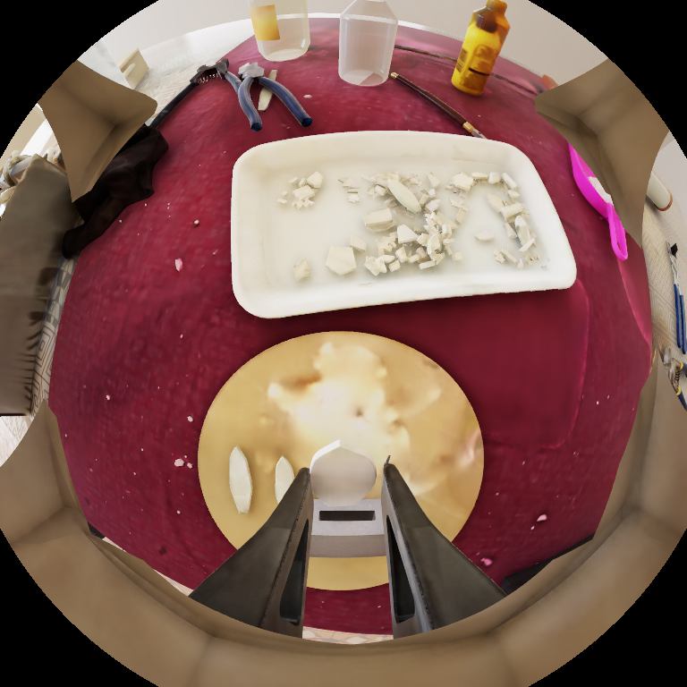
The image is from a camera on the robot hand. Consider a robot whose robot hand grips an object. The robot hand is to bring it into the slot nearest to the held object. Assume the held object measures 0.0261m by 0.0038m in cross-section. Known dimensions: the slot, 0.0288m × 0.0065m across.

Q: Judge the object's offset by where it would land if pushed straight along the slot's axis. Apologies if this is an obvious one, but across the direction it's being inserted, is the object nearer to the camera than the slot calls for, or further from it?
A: nearer
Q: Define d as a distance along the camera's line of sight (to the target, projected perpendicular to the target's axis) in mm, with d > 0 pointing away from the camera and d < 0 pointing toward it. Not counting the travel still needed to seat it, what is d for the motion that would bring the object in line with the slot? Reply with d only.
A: 5.2
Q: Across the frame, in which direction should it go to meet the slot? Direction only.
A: right
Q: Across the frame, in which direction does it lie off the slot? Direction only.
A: left
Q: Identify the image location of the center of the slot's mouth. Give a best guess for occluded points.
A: [347, 515]
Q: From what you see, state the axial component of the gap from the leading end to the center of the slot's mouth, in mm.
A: 20.8
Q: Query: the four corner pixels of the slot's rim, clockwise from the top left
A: [319, 510], [374, 509], [375, 520], [318, 520]
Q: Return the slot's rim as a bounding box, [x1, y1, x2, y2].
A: [318, 509, 375, 520]
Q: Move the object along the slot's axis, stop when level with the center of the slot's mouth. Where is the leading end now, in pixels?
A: [339, 523]
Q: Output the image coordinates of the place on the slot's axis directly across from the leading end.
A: [349, 495]
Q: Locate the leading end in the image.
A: [340, 503]
